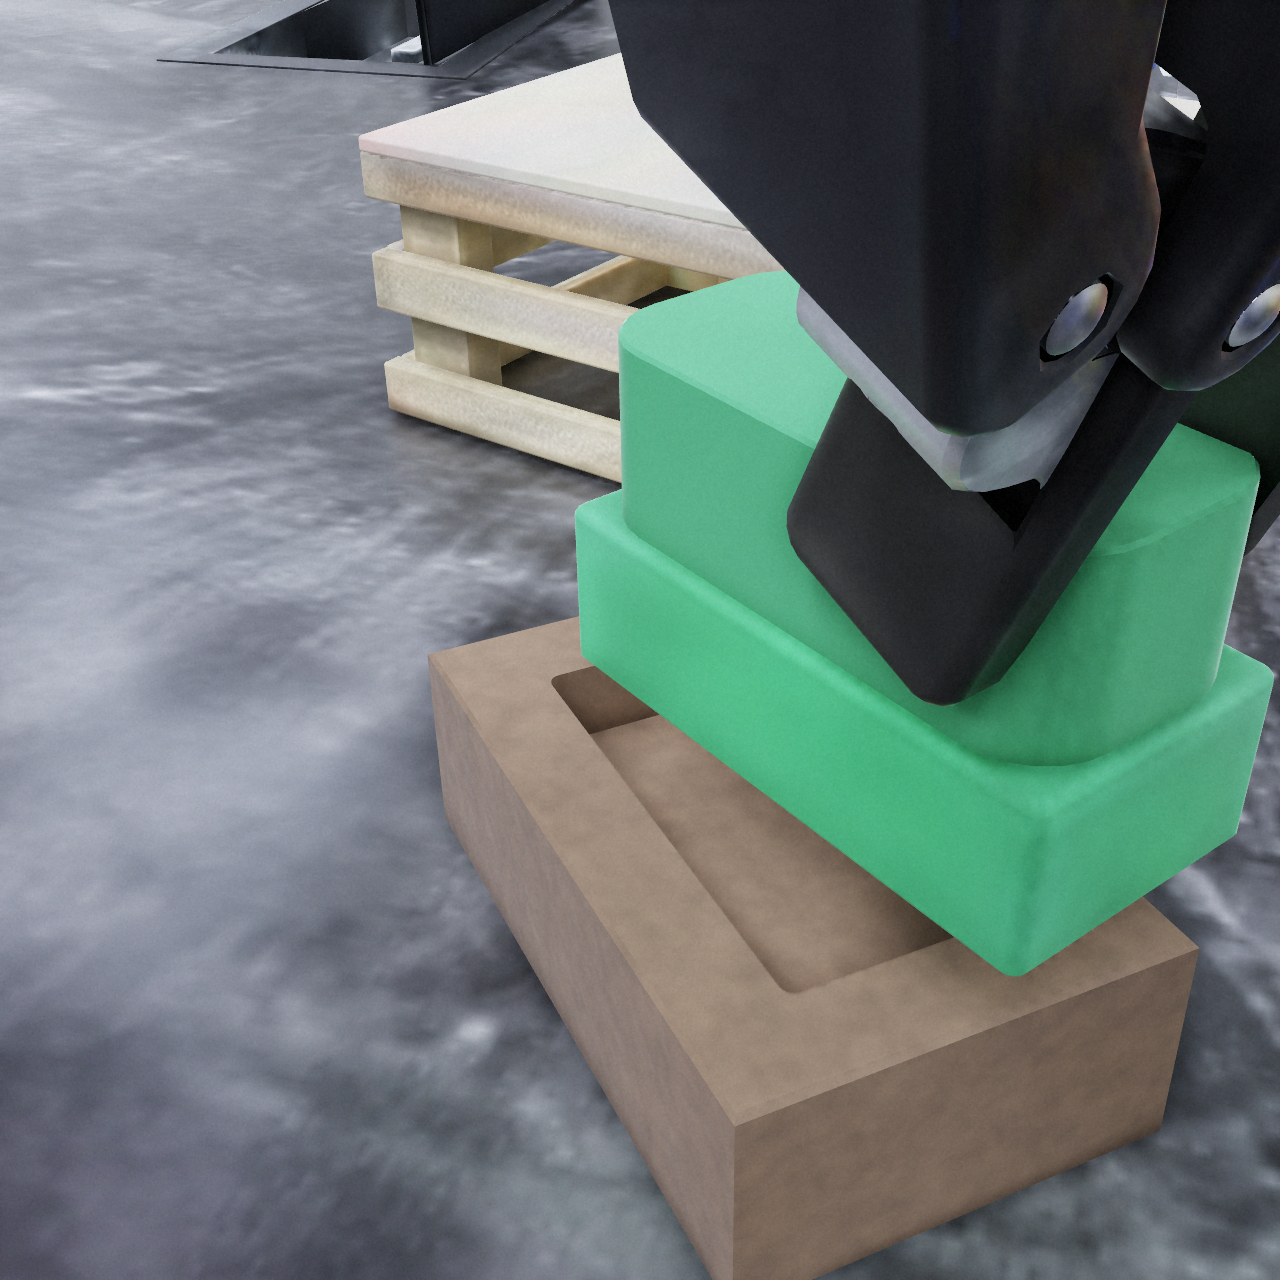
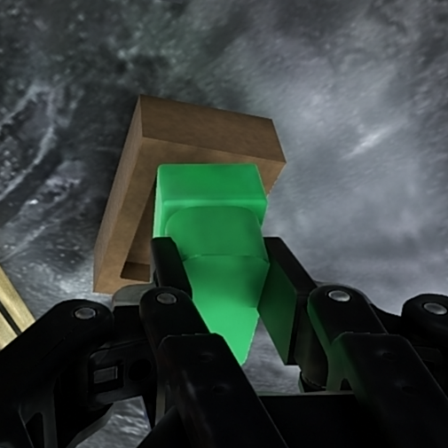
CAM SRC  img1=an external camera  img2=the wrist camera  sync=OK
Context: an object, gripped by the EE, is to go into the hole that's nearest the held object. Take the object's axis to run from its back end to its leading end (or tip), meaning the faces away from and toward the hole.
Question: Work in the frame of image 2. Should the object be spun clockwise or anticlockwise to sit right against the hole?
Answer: clockwise
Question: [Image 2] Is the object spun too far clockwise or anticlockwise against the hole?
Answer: anticlockwise
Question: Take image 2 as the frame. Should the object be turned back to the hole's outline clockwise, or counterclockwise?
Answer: clockwise
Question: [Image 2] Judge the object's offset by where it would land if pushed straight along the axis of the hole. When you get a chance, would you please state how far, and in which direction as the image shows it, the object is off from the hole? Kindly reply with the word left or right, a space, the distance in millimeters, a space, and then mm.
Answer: right 8 mm
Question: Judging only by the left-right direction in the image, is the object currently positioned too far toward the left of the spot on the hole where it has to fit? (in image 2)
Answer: No
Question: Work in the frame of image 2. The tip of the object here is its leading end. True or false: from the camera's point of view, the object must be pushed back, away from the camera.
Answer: True
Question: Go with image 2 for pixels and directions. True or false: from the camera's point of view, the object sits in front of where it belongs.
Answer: True
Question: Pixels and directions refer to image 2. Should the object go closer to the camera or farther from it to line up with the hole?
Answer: Farther
